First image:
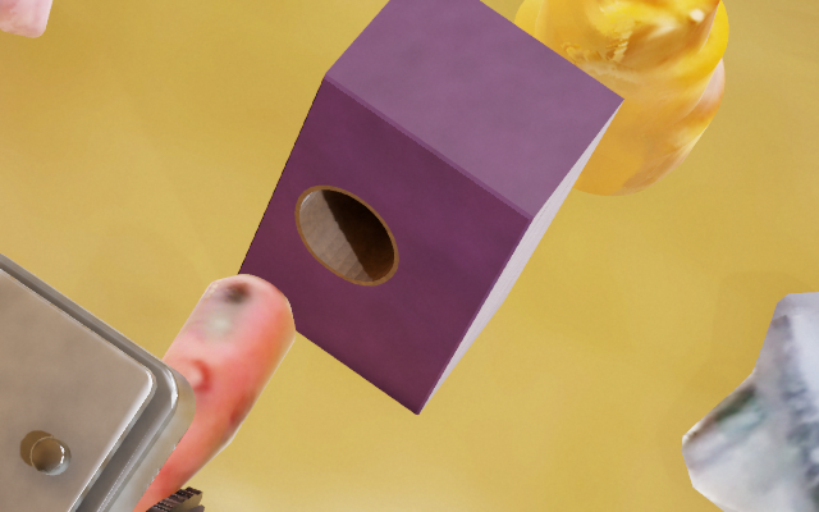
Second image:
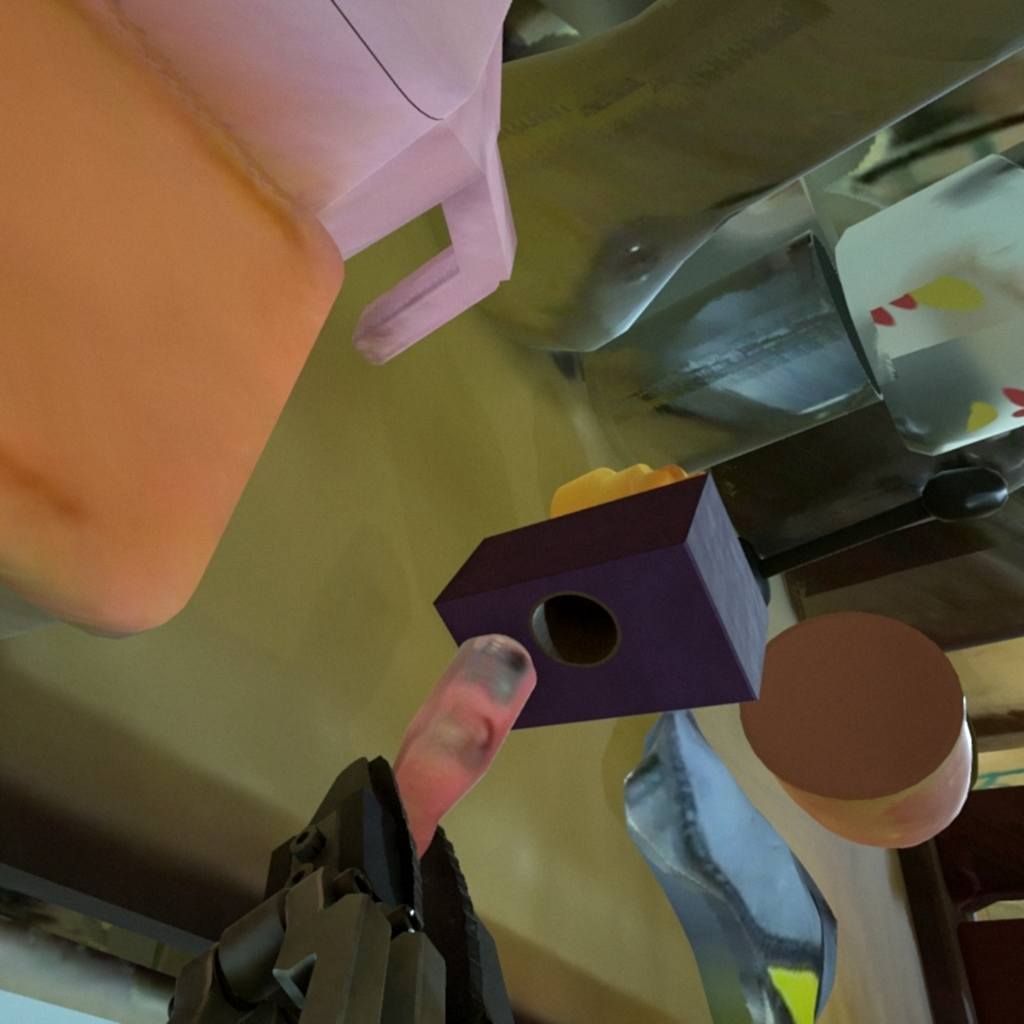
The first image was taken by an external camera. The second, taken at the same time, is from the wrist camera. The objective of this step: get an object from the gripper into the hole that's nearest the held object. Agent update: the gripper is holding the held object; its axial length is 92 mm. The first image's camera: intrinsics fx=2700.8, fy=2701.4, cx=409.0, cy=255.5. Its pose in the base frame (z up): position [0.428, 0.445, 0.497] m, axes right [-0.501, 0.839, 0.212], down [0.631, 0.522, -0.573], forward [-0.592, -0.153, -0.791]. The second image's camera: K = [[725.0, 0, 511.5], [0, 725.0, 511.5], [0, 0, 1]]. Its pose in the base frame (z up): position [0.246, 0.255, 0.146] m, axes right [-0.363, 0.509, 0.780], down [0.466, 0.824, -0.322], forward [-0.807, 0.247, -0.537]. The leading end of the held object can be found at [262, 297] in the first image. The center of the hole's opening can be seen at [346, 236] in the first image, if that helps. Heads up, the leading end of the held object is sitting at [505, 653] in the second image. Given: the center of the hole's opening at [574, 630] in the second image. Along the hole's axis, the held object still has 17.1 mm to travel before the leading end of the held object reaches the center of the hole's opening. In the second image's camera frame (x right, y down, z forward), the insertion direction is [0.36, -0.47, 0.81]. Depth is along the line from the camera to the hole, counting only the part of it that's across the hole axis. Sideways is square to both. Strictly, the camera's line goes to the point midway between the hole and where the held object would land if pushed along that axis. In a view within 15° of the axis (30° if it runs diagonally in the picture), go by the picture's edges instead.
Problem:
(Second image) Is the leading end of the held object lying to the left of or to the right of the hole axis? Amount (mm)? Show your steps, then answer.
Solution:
Leading end at [505, 653], hole at [574, 630]
Gap along the axis ≈ 17.1 mm
Pushed straight in, it lands at [527, 617]
Its miss has a component of 48.3 px left
Scale that way ≈ 3.51 px/mm
Offset = 48.3 / 3.51 = 13.8 mm
=> 13.8 mm left
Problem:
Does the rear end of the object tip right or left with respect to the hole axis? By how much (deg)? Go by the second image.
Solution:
1° left
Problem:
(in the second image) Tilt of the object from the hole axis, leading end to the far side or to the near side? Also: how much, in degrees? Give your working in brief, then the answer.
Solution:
If it were straight, the object would be seen about 46° from end-on
It's seen about 55° from end-on
Its rear end leans 55 - 46 = 9° to the far side, so its leading end points to the near side
=> 9° to the near side
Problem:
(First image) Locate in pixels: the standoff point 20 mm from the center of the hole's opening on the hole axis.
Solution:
[297, 296]
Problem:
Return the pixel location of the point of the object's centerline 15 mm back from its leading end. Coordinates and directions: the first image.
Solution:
[227, 350]
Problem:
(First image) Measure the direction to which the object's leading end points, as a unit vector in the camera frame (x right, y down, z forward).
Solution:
[0.46, -0.74, 0.49]
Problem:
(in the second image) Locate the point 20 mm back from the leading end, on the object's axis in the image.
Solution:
[470, 709]
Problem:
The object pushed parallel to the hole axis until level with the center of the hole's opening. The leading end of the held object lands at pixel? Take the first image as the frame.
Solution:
[304, 247]
